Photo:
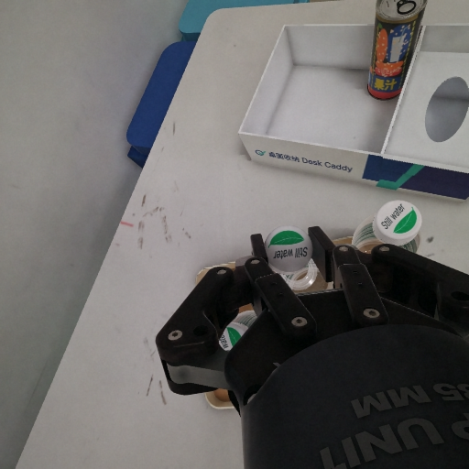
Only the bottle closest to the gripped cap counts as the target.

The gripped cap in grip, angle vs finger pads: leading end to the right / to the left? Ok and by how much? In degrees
0 degrees

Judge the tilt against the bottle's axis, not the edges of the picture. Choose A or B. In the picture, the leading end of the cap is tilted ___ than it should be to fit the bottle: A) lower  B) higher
B

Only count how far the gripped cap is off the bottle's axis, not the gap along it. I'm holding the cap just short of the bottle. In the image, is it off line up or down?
up

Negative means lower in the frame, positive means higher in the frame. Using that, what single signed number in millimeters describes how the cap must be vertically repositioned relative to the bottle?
-4.3 mm

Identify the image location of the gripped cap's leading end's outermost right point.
[309, 250]

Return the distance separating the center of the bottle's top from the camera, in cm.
24.8 cm

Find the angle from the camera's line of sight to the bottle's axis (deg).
13

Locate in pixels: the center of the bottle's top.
[294, 267]

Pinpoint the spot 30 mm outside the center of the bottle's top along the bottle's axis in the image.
[288, 259]

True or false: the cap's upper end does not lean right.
false

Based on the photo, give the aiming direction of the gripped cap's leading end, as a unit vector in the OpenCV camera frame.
[0.06, 0.21, 0.98]

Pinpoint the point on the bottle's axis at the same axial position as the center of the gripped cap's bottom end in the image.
[287, 257]

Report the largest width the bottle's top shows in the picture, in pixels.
32

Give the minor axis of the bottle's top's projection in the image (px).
31

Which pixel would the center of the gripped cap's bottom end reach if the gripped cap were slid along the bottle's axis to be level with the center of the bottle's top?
[293, 261]
